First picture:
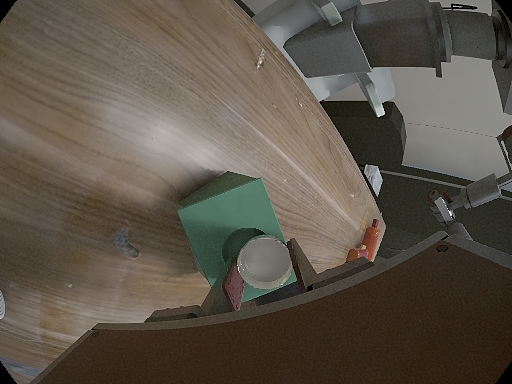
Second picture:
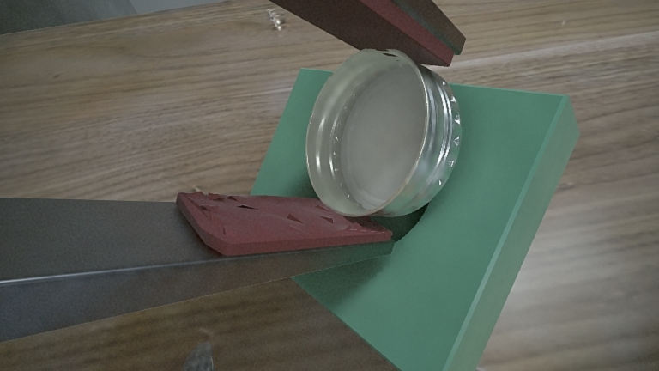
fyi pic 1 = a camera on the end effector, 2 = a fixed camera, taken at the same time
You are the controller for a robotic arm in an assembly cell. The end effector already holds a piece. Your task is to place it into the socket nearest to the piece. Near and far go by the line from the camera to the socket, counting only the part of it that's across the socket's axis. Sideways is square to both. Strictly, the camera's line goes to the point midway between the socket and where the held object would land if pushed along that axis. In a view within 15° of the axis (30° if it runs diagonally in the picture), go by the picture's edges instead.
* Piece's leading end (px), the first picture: (265, 259)
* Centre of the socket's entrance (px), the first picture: (248, 253)
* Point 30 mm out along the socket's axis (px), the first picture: (251, 267)
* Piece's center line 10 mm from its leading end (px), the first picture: (265, 263)
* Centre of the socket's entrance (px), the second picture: (366, 178)
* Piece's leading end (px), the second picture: (393, 142)
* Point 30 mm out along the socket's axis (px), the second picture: (288, 143)
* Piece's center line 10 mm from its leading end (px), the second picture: (365, 134)
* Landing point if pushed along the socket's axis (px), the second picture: (402, 148)
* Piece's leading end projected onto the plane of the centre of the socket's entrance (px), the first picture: (264, 256)
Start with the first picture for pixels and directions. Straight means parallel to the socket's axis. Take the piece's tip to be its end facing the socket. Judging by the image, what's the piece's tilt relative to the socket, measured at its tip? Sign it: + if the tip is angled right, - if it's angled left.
10.4°
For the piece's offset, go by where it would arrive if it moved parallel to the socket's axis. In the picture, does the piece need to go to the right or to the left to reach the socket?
It needs to go to the left.
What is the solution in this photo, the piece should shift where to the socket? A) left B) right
A
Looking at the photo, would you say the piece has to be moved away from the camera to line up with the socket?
No
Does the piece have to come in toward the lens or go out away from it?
in
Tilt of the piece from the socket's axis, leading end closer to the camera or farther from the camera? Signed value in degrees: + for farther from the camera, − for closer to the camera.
5.7
